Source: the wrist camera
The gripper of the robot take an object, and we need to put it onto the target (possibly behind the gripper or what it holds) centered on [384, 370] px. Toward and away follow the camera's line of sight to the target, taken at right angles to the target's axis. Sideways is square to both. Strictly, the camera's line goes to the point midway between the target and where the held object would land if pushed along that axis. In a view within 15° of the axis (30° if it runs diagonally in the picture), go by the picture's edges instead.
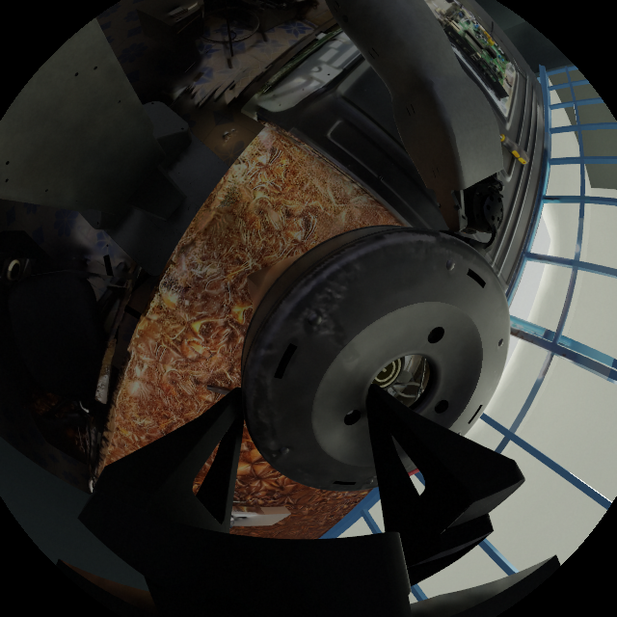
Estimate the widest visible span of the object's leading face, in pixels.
261 px
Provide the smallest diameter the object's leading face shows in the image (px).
212 px
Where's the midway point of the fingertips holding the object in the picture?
[305, 397]
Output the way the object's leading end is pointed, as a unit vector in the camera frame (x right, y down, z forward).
[-0.17, -0.28, 0.95]
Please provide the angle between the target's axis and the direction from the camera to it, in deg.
45°
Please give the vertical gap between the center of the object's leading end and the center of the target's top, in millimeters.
13.4 mm
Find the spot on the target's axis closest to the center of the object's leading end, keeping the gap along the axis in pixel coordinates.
[396, 379]
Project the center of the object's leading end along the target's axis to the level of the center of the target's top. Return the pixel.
[372, 359]
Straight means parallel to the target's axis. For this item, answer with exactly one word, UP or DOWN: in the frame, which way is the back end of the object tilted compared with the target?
DOWN
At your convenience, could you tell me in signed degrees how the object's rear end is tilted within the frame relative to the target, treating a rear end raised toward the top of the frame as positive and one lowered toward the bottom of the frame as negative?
-7°
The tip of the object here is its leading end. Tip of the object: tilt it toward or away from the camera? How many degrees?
Toward, 5°
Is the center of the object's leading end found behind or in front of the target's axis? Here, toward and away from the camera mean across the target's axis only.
in front
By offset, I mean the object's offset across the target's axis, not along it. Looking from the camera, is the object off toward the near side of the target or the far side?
Near side
